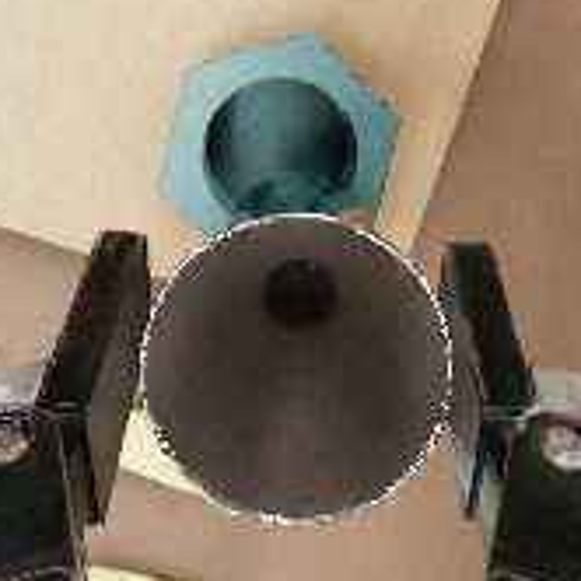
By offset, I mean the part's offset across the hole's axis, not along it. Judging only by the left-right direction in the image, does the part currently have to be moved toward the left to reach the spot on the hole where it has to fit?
Yes
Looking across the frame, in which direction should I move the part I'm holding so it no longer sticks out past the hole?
To the left.
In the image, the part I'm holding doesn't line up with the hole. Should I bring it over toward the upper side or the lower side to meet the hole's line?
upper
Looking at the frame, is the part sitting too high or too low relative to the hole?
Too low
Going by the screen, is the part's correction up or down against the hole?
The correction is up on the screen.
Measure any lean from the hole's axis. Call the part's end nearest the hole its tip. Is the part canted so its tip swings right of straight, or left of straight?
Right
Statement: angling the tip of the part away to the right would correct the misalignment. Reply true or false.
false
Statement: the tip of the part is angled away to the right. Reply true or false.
true
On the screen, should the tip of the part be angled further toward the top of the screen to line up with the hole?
Yes
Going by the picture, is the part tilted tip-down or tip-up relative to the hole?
tip-down
